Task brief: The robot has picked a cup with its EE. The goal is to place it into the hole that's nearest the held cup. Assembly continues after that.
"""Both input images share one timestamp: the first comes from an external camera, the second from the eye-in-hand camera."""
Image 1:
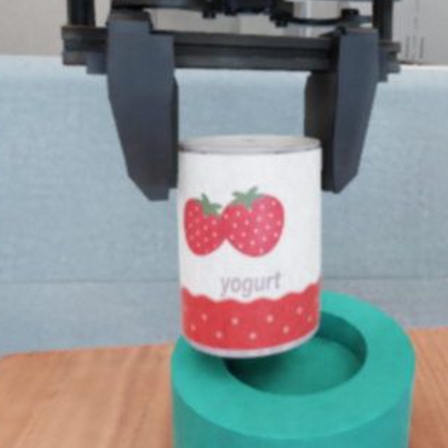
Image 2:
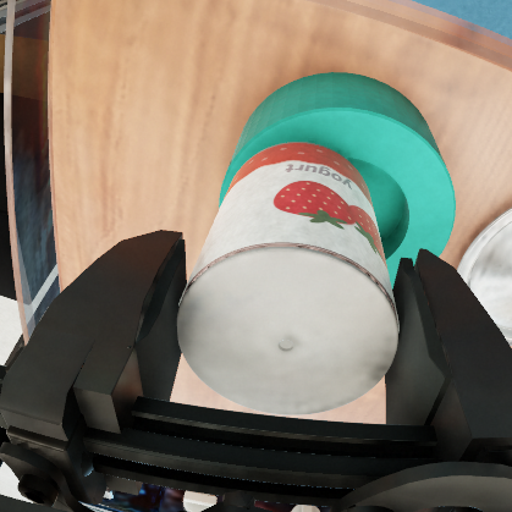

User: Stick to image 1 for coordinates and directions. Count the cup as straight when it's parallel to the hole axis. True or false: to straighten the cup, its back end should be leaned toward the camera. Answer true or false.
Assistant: true

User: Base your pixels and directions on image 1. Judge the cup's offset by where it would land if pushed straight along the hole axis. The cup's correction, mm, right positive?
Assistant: 14 mm

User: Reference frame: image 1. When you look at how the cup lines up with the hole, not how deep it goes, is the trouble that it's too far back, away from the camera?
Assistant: Yes

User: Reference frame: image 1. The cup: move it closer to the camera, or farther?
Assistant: Closer

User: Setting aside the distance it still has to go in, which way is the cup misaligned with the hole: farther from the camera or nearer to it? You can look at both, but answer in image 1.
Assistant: Farther
